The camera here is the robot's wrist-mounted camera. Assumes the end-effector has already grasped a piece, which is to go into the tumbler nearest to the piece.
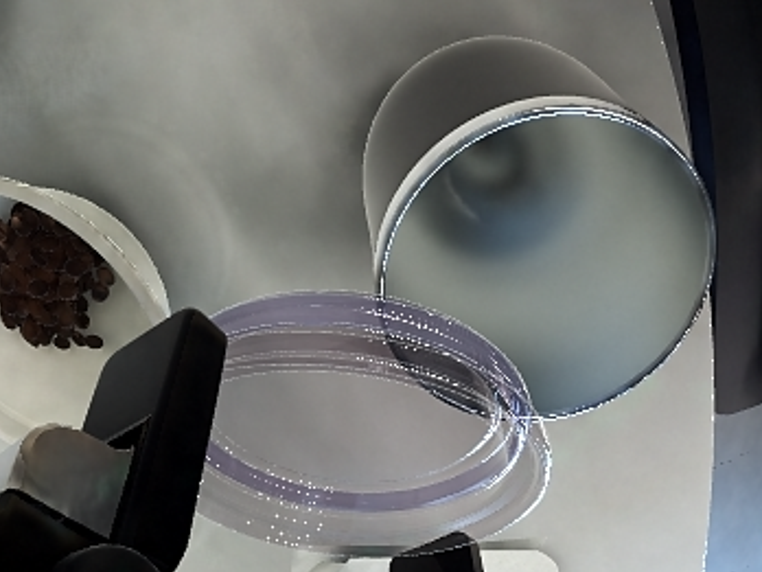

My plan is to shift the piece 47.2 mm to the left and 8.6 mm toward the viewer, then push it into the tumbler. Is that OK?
No. That move goes the wrong way. Swing the piece's rear end 4° to the right and 12° toward the viewer, pivoting on its leading end. Move the piece 47.2 mm to the right and 8.6 mm toward the viewer. Then guide it straight in.
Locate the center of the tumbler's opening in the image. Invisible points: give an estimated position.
(557, 288)
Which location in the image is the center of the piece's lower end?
(344, 411)
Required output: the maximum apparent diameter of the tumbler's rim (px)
339
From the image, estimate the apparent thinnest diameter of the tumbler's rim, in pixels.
287
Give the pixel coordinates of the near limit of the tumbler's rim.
(543, 115)
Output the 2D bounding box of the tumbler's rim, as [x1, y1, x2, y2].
[384, 116, 709, 417]
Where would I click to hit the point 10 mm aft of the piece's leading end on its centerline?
(339, 455)
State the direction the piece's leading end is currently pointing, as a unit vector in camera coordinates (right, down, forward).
[0.13, -0.65, 0.75]
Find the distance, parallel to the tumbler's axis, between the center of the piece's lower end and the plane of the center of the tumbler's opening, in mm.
18.7 mm
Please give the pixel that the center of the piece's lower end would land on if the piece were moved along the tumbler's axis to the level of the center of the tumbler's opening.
(351, 355)
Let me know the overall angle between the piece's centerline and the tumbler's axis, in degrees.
13
